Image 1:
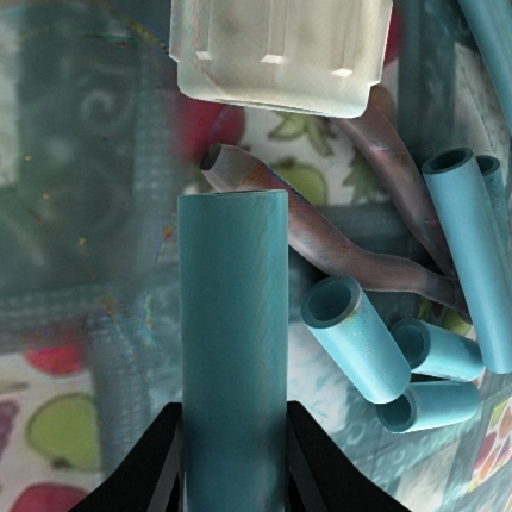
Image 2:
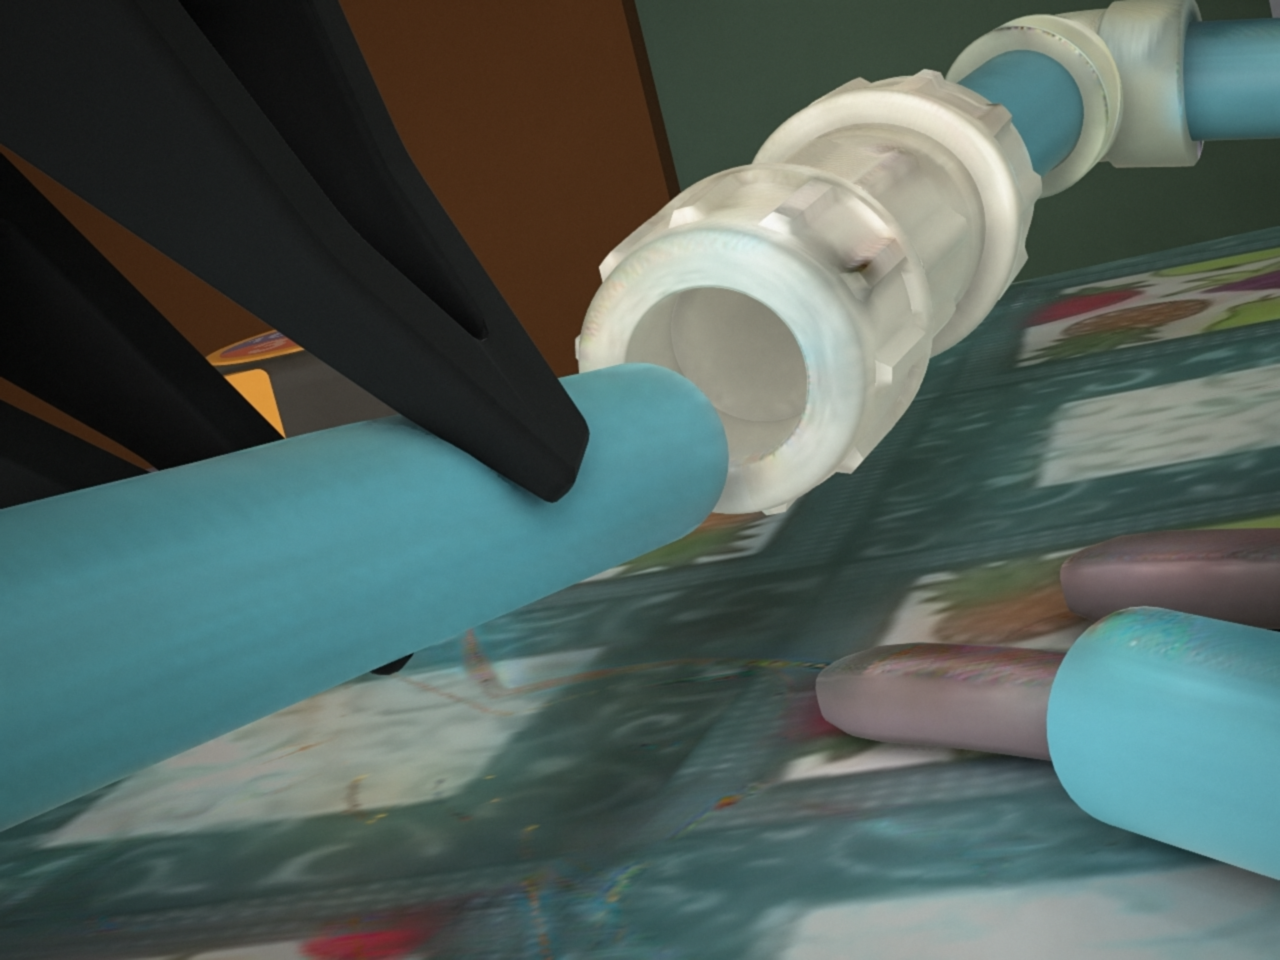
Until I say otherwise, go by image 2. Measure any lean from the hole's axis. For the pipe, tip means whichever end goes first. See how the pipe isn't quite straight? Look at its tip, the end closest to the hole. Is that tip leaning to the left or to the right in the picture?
Right
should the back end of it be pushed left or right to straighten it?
right
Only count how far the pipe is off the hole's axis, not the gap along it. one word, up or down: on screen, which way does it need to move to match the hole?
up
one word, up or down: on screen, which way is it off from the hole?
down
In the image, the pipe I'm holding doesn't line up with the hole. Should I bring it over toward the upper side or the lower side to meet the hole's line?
upper
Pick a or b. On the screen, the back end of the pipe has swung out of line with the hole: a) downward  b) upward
b
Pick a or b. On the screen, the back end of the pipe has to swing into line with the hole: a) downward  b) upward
a
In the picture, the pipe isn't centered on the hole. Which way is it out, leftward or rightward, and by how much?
Leftward, 3 mm
